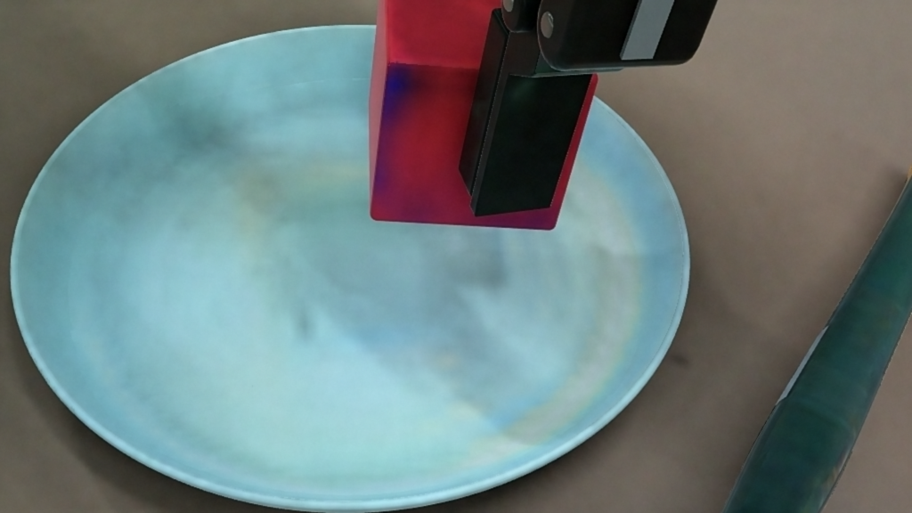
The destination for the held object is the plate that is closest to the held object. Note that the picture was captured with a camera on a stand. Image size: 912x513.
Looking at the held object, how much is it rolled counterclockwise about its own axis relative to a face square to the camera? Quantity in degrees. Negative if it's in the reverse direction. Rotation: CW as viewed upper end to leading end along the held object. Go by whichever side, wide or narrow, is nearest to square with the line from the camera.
11
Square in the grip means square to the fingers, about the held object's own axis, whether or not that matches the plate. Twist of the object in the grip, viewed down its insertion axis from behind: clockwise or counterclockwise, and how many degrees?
Clockwise 13°
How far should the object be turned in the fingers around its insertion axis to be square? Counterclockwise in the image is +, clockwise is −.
13°
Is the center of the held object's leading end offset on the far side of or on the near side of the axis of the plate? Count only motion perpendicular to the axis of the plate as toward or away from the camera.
far side
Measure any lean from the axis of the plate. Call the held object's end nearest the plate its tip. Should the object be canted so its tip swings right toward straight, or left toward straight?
Right
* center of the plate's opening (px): [358, 214]
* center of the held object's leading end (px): [457, 165]
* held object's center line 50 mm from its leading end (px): [486, 10]
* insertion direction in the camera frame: [-0.05, 0.69, 0.72]
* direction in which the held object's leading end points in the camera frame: [-0.14, 0.69, 0.71]
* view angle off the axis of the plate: 46°
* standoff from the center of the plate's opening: 11.0 mm
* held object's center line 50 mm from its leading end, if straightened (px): [467, 10]
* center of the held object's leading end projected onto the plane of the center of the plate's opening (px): [455, 194]
